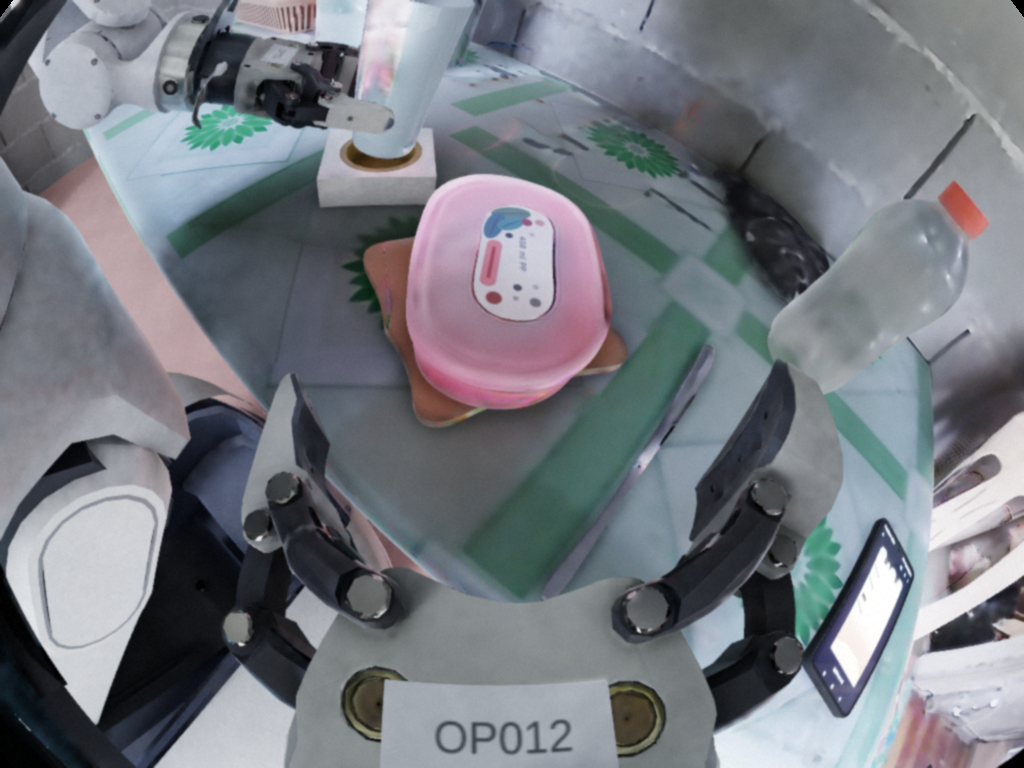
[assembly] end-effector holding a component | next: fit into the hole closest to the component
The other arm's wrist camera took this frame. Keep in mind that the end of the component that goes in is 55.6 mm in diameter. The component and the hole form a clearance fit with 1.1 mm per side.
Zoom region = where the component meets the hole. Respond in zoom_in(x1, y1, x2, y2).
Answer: zoom_in(220, 0, 500, 280)
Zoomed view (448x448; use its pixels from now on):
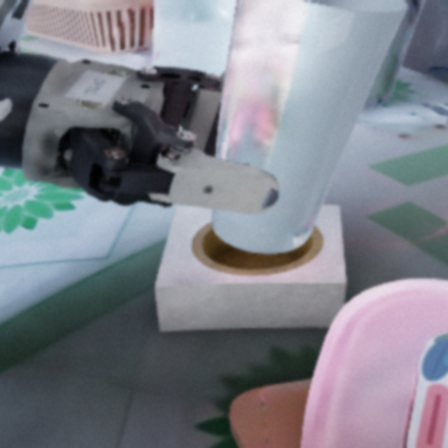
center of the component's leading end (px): (260, 226)
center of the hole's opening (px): (257, 240)
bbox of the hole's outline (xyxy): [201, 214, 312, 269]
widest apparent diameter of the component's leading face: 98 px
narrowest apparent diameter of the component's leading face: 54 px
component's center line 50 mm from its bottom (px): (280, 144)
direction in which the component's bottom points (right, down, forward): [-0.36, 0.42, 0.83]
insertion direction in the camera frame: [-0.21, 0.48, 0.85]
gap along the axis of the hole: 7.0 mm
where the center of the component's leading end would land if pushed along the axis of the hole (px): (260, 237)
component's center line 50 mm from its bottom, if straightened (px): (264, 140)
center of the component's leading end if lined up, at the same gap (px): (257, 229)
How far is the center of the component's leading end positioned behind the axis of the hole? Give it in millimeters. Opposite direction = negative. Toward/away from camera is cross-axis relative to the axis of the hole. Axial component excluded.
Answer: 2.4
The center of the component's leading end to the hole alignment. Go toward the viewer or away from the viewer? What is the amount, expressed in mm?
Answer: toward, 2.4 mm
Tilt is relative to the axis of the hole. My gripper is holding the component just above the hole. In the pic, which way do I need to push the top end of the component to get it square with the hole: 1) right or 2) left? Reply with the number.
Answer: 2
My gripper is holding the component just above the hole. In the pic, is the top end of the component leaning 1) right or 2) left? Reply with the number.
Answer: 1
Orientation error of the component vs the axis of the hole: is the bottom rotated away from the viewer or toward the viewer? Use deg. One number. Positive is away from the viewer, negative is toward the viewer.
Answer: 5
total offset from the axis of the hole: 2.9 mm
